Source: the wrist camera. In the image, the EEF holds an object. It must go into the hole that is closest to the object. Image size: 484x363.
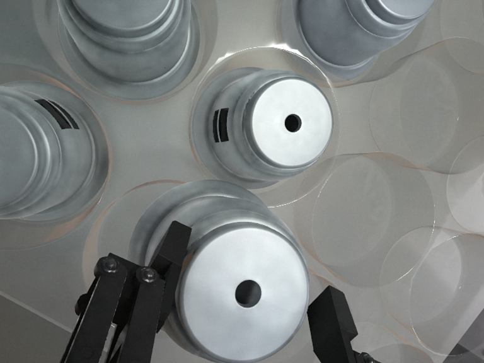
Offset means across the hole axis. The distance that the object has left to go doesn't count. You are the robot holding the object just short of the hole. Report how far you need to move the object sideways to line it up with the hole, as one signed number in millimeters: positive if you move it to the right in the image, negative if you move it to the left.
-23.8 mm

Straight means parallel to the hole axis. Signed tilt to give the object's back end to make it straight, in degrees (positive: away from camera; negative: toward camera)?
+9°

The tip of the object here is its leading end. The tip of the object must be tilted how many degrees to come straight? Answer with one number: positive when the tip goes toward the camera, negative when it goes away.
+9°

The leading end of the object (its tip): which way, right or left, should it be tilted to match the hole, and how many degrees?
Right, 3°

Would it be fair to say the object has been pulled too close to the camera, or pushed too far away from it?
pulled

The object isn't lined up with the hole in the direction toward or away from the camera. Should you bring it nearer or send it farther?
Farther

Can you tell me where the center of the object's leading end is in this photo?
(209, 258)

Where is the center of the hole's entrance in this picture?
(168, 262)

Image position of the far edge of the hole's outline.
(190, 334)

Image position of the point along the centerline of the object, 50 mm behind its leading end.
(228, 275)

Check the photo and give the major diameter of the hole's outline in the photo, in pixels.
168 px

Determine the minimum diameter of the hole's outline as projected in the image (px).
154 px

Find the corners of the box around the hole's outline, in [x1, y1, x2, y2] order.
[81, 182, 246, 338]

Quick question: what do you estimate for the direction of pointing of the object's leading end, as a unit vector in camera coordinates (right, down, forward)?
[-0.26, 0.06, 0.96]

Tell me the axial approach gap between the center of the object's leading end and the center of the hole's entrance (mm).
19.8 mm

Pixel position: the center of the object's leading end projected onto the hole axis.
(170, 273)

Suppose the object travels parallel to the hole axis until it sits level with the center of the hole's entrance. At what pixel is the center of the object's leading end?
(204, 248)

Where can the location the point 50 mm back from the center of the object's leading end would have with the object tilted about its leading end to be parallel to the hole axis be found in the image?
(226, 294)
